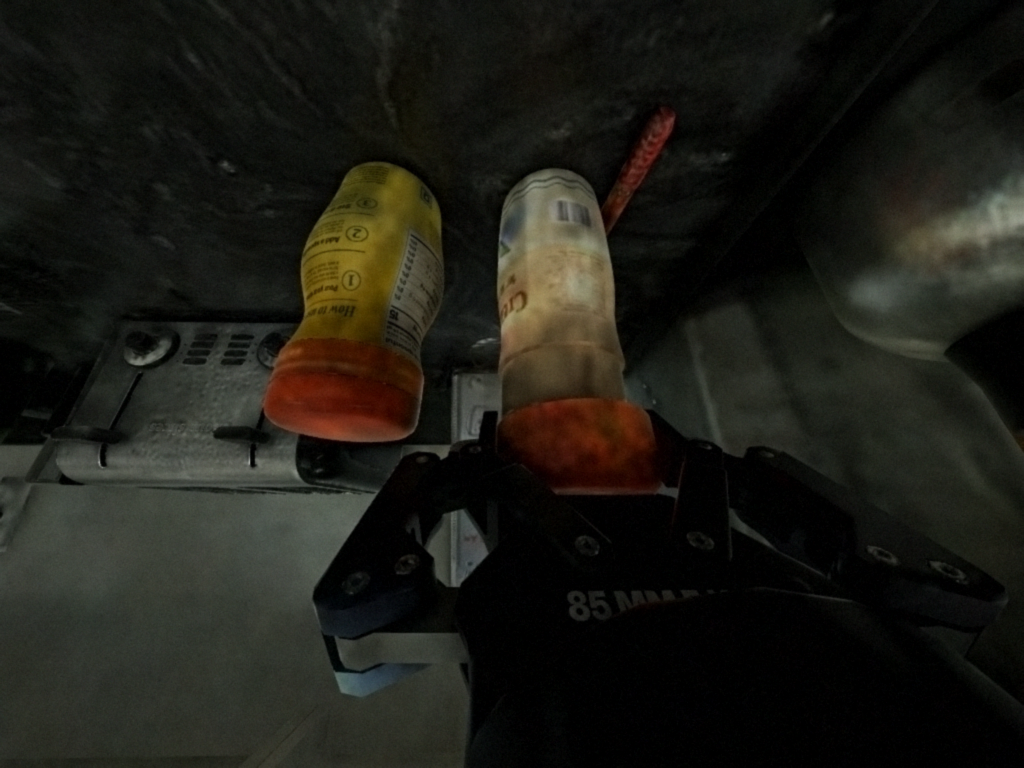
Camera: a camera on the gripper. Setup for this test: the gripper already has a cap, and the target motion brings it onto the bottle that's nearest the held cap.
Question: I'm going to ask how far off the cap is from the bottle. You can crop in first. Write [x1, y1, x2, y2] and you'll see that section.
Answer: [450, 310, 770, 630]
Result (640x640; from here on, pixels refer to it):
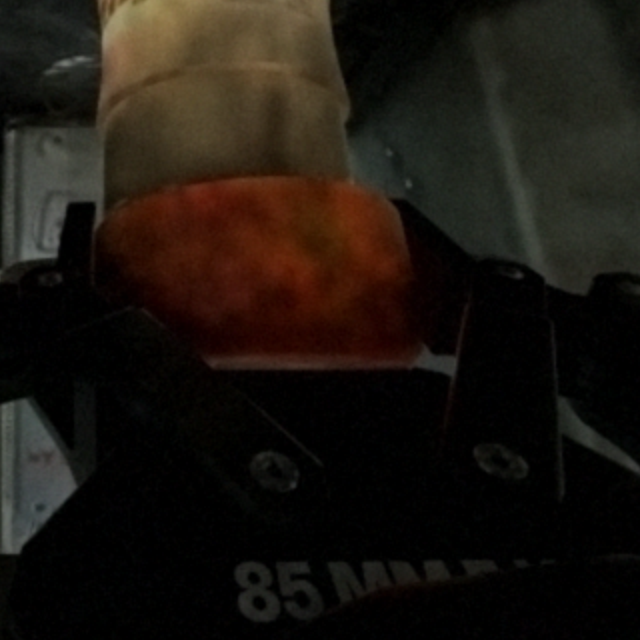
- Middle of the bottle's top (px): (226, 220)
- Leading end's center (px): (240, 240)
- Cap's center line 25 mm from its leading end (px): (251, 341)
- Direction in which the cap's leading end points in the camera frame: [-0.01, -0.88, 0.48]
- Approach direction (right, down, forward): [0.00, -0.92, 0.39]
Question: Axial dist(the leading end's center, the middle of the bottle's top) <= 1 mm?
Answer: No
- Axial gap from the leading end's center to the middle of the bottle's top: 9.6 mm
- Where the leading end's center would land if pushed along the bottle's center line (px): (237, 204)
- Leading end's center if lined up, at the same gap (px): (228, 253)
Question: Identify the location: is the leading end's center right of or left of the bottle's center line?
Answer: Right
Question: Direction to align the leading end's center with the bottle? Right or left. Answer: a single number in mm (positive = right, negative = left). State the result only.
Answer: -3.2
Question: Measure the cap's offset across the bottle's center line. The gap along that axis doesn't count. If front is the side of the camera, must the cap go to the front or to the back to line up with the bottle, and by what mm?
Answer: To the back, 14.1 mm.
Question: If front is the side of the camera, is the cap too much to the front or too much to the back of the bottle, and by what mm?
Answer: Too much to the front, 14.1 mm.
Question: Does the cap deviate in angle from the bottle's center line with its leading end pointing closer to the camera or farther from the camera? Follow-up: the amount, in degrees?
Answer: Farther, 5°
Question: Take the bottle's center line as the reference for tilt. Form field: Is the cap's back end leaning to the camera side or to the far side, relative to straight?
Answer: The back end leans 5° to the camera side.
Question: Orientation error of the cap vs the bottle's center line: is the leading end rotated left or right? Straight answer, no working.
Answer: Left
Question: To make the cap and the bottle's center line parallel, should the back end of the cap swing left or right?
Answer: Left
